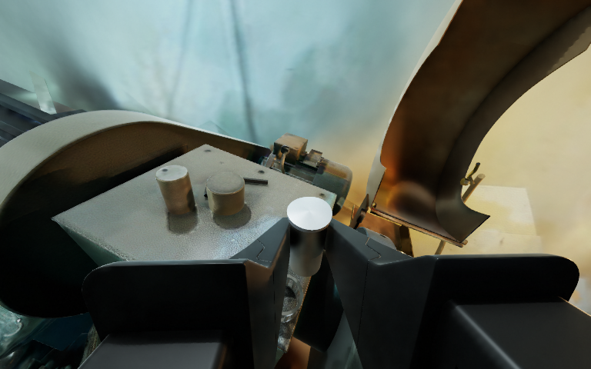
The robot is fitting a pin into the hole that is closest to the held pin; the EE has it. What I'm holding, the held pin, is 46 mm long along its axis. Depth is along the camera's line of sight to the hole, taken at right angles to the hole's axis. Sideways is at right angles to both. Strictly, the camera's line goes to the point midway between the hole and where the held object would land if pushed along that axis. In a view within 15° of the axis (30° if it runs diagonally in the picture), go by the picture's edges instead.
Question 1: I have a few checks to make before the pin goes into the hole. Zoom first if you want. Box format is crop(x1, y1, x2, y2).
crop(220, 190, 380, 350)
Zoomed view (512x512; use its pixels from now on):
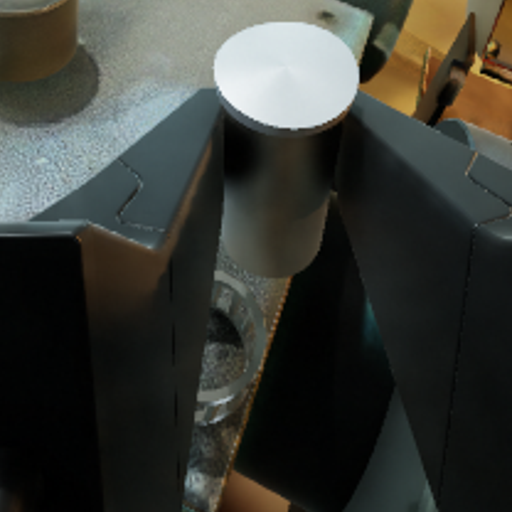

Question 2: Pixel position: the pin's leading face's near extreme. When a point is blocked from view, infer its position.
[254, 276]

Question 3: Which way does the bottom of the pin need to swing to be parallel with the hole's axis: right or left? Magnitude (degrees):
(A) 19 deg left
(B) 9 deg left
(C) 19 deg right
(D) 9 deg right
B

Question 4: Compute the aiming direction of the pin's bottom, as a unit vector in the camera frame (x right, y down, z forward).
[-0.02, 0.79, 0.61]

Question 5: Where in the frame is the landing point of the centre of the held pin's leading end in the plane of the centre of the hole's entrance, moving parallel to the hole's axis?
[253, 271]

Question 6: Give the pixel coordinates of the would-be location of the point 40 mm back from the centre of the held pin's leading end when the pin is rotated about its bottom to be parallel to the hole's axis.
[326, 97]

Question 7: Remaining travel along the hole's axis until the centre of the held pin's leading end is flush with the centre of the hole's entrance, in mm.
17.8 mm

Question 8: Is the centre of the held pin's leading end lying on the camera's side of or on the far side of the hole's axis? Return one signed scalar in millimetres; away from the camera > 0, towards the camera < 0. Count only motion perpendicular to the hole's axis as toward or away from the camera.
+15.1

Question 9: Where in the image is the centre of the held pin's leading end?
[271, 229]

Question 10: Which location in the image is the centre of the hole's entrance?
[206, 330]

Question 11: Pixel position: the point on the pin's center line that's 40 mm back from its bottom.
[283, 93]
